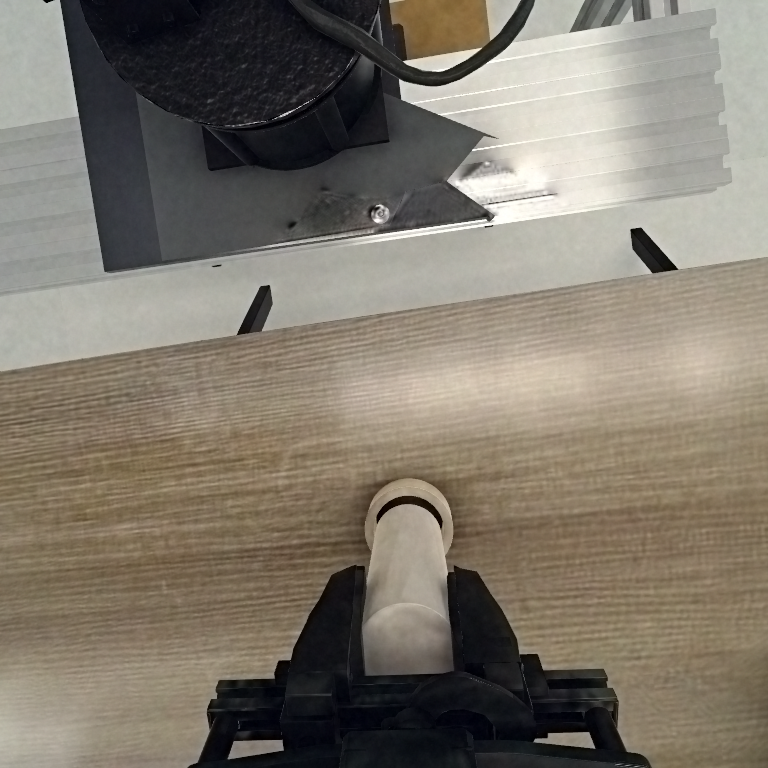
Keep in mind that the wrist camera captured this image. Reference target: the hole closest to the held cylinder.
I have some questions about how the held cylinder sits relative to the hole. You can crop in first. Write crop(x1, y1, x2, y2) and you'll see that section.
crop(300, 430, 570, 700)
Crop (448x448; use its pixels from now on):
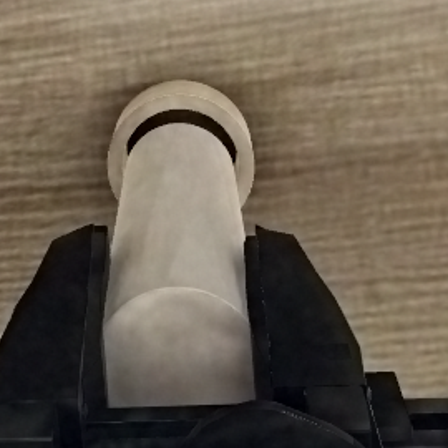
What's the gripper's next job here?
It's lined up and straight, so slide it straight in.
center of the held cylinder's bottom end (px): (179, 176)
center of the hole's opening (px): (180, 166)
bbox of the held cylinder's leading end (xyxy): [124, 122, 234, 229]
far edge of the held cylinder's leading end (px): (176, 228)
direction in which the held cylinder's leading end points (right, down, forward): [0.05, -0.08, 1.00]
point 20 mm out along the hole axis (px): (178, 193)
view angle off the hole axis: 19°
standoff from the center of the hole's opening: 7.9 mm
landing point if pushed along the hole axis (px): (180, 165)
